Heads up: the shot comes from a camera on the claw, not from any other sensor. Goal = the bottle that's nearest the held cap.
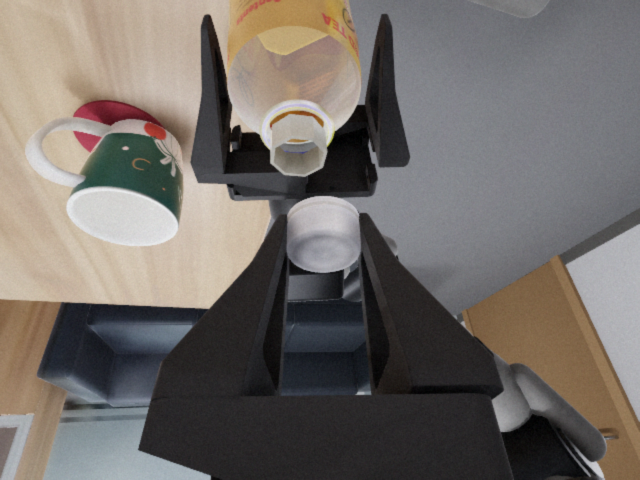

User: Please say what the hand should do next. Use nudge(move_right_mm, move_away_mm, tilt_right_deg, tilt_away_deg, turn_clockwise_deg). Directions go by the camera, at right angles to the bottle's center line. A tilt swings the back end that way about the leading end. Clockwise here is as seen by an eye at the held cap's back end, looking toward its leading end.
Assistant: nudge(-8.3, -13.5, 3, 7, 0)
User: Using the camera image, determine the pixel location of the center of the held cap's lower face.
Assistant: (323, 221)
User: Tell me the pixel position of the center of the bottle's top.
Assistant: (298, 157)
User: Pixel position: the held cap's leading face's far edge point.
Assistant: (323, 244)
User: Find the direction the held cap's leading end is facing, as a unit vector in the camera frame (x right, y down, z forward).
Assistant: [-0.01, -0.79, 0.61]
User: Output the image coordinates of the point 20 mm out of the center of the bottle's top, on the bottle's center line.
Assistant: (300, 196)
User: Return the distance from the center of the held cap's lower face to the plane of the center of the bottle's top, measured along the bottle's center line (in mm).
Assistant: 23.3 mm
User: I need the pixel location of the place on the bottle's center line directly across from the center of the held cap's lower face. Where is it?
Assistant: (300, 203)
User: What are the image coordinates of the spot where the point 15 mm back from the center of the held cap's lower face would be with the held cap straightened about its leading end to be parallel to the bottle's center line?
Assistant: (325, 254)
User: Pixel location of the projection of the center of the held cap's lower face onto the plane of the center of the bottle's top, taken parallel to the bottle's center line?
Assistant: (319, 178)
